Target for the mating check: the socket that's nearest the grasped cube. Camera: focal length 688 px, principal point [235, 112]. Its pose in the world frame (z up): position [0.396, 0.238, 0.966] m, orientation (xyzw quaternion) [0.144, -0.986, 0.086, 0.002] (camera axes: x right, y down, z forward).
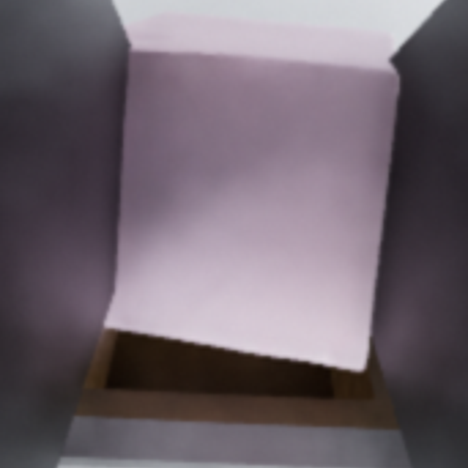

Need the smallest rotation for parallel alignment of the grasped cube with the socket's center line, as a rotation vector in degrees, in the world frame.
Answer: [-8, -2, 1]
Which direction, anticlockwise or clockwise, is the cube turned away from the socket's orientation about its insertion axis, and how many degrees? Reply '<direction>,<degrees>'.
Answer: clockwise,11
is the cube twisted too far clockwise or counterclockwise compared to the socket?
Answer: clockwise
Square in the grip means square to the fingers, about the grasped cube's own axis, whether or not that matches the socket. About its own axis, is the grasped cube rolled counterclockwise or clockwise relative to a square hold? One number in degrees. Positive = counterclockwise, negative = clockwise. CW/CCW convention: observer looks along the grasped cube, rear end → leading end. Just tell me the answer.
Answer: -11
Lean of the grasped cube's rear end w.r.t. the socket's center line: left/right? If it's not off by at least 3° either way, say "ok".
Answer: ok
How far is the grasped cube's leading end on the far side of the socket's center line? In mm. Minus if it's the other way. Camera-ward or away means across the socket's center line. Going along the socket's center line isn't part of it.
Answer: -0.5
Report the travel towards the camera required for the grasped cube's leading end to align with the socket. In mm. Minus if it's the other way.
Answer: -0.5
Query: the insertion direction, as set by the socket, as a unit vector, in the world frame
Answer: [-0.20, 0.81, -0.55]
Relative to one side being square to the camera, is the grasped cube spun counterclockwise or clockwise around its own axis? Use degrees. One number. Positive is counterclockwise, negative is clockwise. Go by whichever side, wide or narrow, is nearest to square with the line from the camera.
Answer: -8
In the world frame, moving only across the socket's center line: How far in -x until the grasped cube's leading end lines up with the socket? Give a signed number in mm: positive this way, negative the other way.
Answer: -1.5
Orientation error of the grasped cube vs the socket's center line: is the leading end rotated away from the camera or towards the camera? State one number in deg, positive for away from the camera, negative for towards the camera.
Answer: -9
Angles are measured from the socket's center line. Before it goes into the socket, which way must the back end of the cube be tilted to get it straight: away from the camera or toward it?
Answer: The back end must be tilted 9° toward the camera.
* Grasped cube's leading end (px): [239, 280]
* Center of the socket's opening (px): [227, 298]
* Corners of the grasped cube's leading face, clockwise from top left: [152, 216], [366, 247], [367, 376], [69, 325]
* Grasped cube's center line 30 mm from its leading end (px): [256, 67]
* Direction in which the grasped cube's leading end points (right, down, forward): [-0.07, 0.96, 0.25]
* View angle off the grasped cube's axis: 62°
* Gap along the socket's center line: 3.5 mm
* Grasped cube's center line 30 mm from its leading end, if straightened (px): [253, 76]
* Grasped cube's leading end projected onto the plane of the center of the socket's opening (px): [237, 301]
